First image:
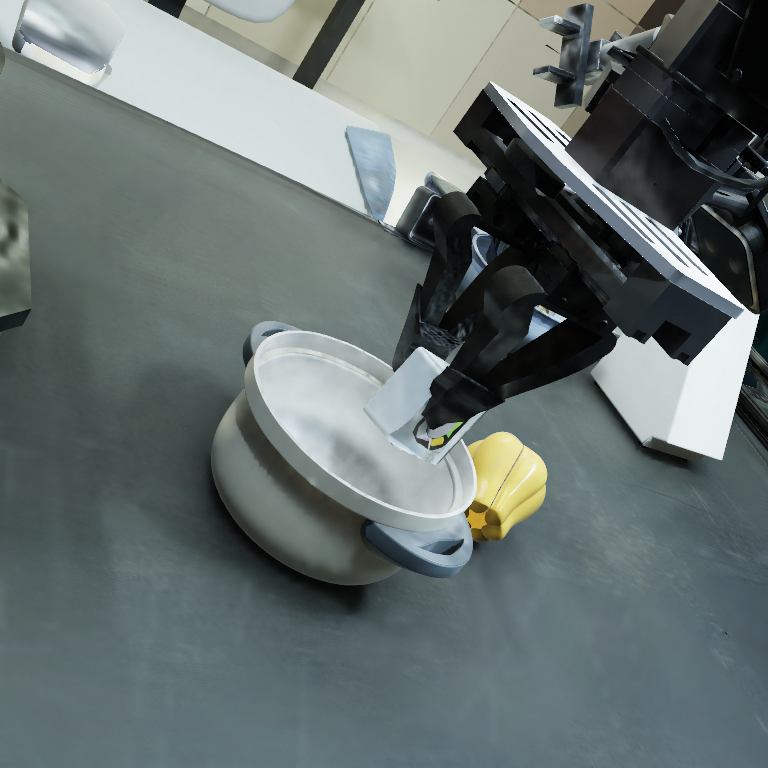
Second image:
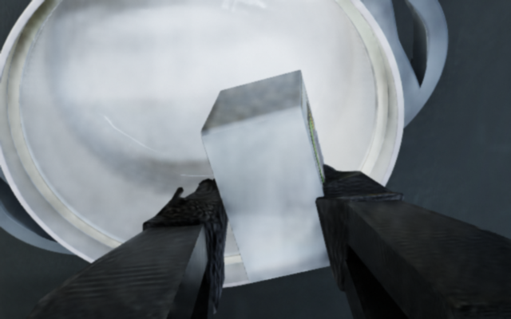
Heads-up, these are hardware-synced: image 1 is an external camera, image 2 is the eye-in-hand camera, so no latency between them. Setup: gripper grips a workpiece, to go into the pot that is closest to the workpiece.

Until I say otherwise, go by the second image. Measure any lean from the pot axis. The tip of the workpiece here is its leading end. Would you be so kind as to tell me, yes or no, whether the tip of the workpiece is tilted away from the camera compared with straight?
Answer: Yes

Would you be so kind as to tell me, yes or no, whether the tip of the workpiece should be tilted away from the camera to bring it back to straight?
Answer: No

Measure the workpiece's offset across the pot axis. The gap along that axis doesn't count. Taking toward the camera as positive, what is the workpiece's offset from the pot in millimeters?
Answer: 2.2 mm

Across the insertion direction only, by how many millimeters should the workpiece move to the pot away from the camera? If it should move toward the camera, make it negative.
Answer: +2.2 mm

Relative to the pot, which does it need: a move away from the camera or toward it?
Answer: away

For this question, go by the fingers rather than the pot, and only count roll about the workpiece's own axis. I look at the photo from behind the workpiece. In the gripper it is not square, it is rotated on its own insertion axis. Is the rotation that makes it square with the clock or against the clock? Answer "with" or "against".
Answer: with

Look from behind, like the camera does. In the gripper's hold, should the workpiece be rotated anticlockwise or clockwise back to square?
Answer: It should be rotated clockwise by 12 degrees.

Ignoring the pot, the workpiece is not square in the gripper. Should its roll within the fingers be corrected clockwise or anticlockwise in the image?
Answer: Clockwise

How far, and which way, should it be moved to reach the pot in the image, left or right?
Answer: 21.0 mm left

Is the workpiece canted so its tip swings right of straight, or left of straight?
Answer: Right

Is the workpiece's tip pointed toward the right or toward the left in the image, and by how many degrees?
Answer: Toward the right, 8°
